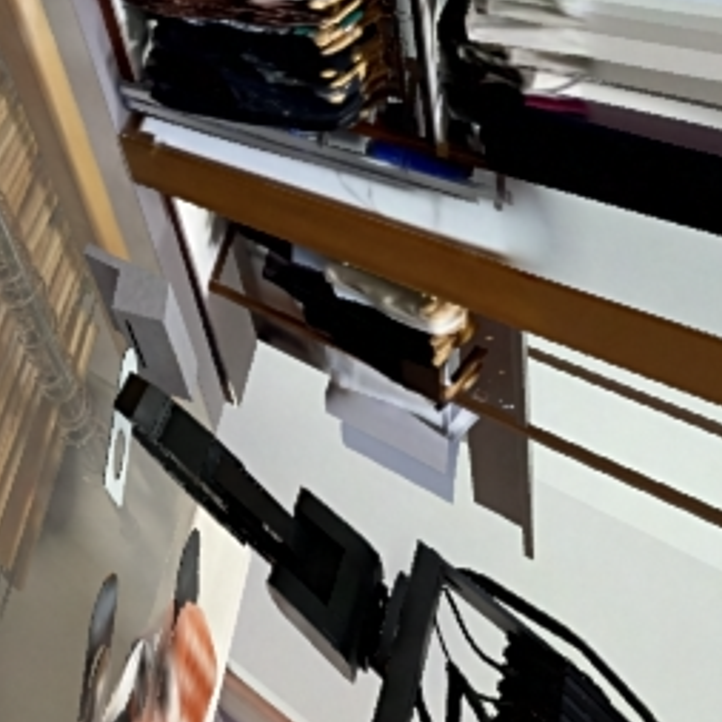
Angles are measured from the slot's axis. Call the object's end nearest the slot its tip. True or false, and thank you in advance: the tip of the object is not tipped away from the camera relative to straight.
True
